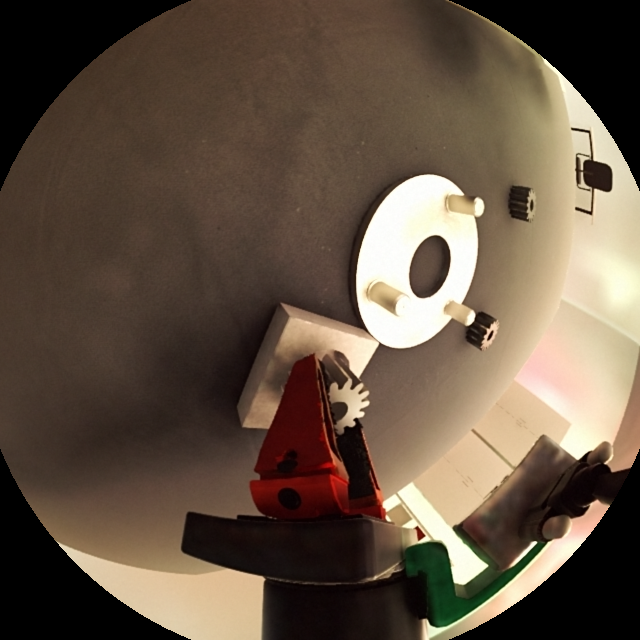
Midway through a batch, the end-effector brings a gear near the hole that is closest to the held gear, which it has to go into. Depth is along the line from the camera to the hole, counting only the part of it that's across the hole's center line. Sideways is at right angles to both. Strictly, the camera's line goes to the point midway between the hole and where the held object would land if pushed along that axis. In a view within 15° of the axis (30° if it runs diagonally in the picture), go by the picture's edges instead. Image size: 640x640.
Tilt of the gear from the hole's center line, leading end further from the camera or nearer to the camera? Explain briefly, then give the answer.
Leading end at (315, 384)
20 mm back along its center line: (329, 406)
If it were straight, that would be at (330, 407)
The difference has a component of 1.5 px nearer to the camera
At about 1.09 px/mm, that's 1.5 / 1.09 = 1.4 mm
Its rear end leans asin(1.4 / 20) = 4° that way, so its leading end points further from the camera
So: Further
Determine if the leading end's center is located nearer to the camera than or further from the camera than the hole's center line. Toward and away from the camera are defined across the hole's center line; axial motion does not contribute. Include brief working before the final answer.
Leading end at (315, 384), hole at (319, 378)
Gap along the axis ≈ 7.1 mm
Pushed straight in, it lands at (310, 377)
Its miss has a component of 6.1 px nearer to the camera
Scale that way ≈ 1.11 px/mm
Offset = 6.1 / 1.11 = 5.5 mm
So: Nearer
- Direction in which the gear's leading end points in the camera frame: [-0.39, -0.38, 0.84]
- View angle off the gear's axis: 44 deg
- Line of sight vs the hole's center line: 47 deg
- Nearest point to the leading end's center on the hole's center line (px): (324, 385)
